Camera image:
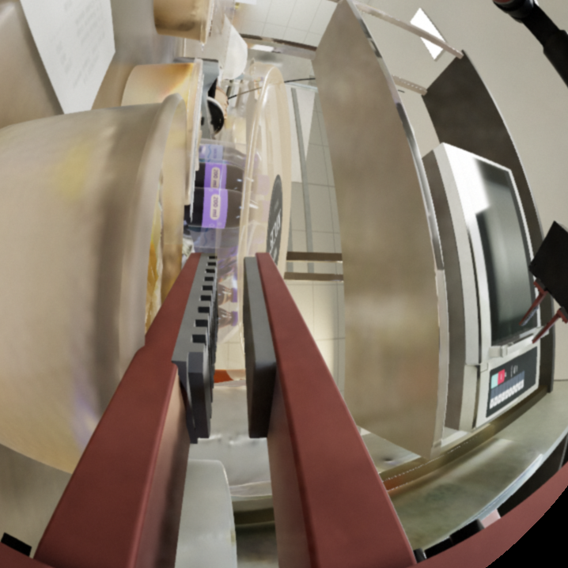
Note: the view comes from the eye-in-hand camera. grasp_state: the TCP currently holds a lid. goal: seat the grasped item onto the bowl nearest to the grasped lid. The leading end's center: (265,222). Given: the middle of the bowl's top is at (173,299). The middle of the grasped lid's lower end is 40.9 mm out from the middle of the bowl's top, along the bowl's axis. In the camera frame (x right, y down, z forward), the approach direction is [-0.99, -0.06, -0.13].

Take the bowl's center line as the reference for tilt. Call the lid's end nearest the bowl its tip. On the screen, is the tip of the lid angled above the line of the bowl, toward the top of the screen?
Yes
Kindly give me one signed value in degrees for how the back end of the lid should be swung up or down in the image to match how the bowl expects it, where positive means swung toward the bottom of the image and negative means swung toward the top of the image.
-3.1°
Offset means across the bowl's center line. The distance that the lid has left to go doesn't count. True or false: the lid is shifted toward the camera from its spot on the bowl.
False
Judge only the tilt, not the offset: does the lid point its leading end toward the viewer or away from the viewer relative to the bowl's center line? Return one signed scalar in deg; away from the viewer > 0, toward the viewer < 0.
22.7
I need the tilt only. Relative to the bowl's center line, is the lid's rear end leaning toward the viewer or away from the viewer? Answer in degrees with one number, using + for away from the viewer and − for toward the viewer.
-22.7
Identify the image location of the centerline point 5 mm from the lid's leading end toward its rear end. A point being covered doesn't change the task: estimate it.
(275,223)
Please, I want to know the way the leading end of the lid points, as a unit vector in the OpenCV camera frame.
[-0.96, -0.08, 0.27]
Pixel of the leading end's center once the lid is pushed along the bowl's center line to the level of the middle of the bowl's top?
(181,216)
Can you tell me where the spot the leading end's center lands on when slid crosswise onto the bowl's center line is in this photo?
(278,302)
